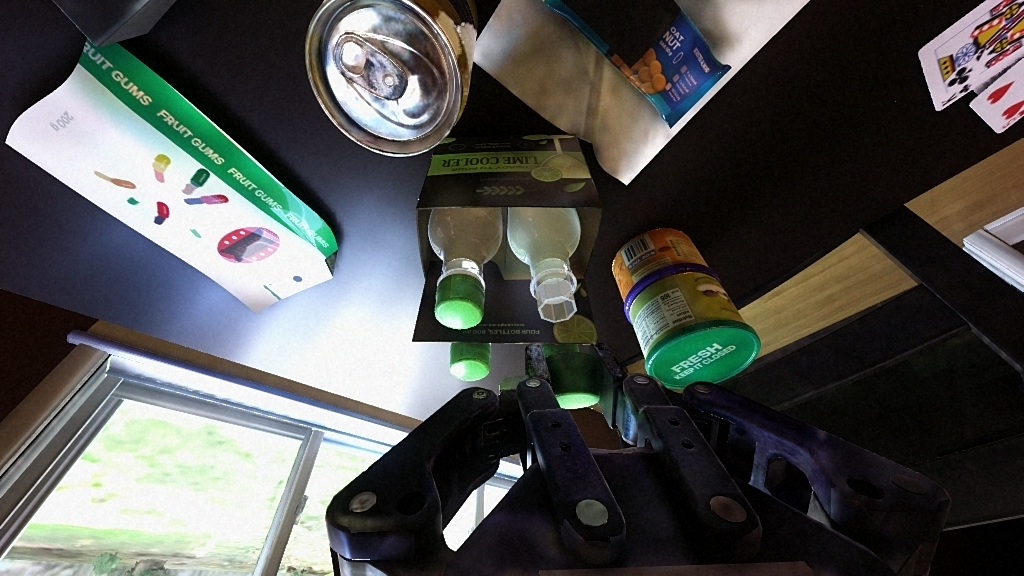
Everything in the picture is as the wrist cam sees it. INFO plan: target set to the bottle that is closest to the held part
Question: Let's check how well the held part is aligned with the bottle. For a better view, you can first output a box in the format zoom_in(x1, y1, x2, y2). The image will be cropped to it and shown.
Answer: zoom_in(500, 260, 660, 420)
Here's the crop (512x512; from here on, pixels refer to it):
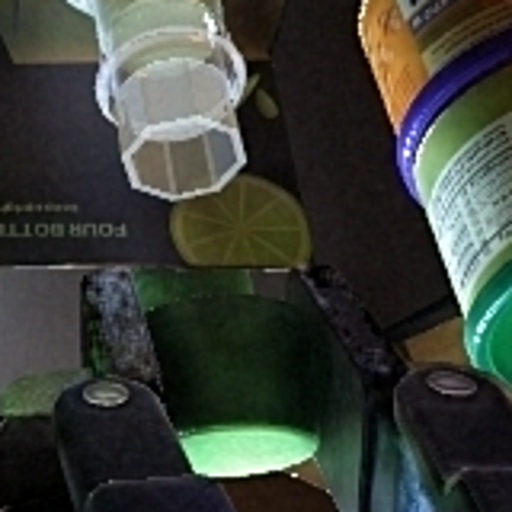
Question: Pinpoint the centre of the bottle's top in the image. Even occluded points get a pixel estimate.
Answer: (184, 159)
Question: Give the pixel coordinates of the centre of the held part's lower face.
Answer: (215, 329)
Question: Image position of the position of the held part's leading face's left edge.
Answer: (124, 338)
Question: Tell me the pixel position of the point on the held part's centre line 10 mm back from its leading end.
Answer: (223, 398)
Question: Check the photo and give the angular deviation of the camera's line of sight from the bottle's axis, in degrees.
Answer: 49
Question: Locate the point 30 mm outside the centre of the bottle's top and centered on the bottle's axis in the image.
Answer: (211, 311)
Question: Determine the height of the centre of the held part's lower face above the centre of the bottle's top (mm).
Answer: 34.5
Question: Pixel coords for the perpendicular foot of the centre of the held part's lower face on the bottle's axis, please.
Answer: (216, 338)
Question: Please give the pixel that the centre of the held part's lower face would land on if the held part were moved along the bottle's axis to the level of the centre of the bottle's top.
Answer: (183, 150)
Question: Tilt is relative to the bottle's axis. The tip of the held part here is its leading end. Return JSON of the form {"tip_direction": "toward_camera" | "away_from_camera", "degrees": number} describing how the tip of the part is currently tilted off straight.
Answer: {"tip_direction": "toward_camera", "degrees": 12}
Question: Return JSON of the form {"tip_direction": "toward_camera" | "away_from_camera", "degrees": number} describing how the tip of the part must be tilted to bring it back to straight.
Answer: {"tip_direction": "away_from_camera", "degrees": 12}
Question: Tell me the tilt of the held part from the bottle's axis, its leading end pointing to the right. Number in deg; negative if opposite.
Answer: 3
